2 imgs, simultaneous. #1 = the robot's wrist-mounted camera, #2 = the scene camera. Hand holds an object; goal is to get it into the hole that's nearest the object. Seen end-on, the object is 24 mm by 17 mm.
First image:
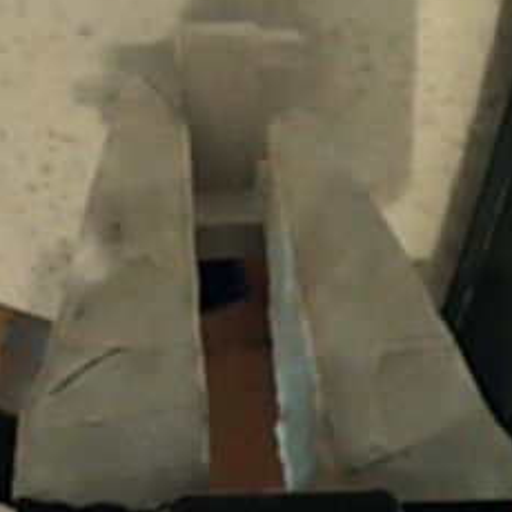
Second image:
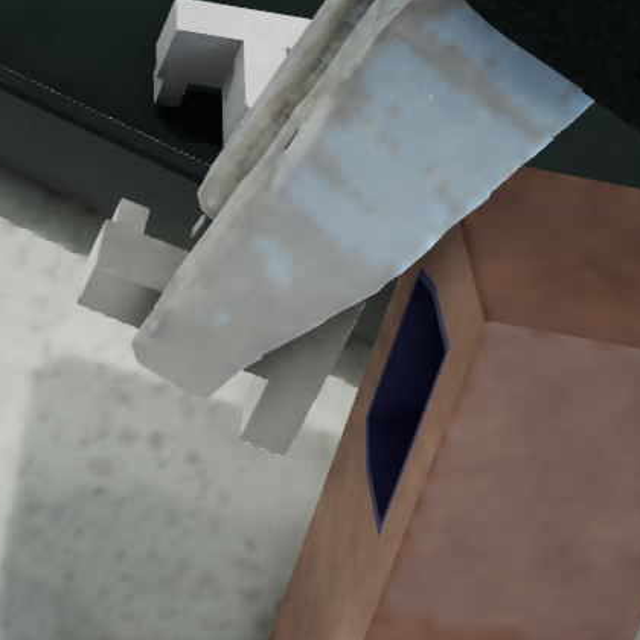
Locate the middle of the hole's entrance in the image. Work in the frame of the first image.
(180, 275)
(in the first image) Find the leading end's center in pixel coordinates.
(237, 216)
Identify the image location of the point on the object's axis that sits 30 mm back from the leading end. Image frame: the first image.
(239, 27)
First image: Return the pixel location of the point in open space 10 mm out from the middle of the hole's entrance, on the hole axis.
(166, 217)
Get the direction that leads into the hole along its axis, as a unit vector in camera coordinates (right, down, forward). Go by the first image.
[0.23, 0.84, 0.49]
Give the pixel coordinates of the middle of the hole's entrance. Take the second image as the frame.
(402, 392)
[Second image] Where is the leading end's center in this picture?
(330, 343)
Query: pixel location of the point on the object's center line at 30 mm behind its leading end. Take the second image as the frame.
(94, 248)
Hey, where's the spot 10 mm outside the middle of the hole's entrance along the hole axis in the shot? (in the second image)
(320, 378)
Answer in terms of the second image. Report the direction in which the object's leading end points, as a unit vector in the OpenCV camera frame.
[0.91, 0.37, 0.16]
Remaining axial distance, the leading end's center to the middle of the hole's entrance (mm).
7.1 mm
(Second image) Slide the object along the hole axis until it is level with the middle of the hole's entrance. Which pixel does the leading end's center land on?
(387, 353)
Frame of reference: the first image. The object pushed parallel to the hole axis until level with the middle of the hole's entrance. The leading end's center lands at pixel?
(245, 257)
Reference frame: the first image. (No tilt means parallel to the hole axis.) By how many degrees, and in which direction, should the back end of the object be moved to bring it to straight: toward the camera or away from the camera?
7.4°, away from the camera
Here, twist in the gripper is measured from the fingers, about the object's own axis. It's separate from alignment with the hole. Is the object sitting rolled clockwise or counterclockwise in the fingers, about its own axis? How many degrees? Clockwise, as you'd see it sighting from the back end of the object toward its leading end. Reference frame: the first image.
counterclockwise, 1.4°
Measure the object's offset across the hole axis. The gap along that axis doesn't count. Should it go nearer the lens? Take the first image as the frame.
Yes
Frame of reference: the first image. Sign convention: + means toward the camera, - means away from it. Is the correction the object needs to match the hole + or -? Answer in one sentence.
The correction is +.
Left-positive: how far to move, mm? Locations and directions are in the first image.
10.6 mm
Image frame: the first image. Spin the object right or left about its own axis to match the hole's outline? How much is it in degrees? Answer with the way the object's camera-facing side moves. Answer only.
left, 0.4°
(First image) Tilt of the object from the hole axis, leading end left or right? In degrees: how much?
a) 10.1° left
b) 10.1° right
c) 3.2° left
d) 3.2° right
a
